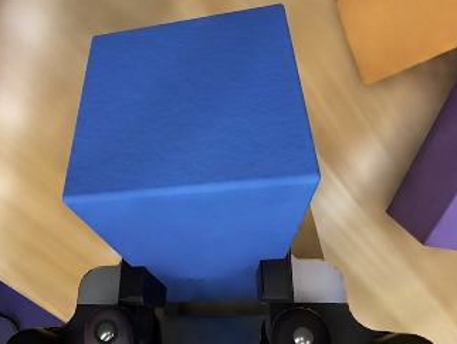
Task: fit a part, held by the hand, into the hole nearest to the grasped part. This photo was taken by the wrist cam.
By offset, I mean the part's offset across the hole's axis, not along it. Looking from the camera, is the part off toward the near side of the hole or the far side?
Far side

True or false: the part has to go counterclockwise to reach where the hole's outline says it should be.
False.

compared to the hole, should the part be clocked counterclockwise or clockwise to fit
clockwise

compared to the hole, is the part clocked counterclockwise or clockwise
counterclockwise

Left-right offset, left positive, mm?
1 mm

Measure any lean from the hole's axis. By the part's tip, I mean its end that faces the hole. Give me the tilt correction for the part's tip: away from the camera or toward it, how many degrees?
Toward the camera, 15°

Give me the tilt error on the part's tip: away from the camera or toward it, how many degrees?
Away from the camera, 15°

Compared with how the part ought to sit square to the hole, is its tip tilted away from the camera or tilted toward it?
Away from the camera

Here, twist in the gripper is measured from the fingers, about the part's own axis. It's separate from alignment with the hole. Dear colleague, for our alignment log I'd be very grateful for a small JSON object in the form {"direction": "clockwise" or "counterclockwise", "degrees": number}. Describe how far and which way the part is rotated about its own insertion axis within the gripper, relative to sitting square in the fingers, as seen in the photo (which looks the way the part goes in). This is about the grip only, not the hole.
{"direction": "counterclockwise", "degrees": 2}

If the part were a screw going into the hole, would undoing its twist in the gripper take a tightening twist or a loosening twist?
It would take a tightening twist of 2 degrees.

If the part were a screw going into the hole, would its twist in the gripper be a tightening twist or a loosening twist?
It would be a loosening twist of 2 degrees.
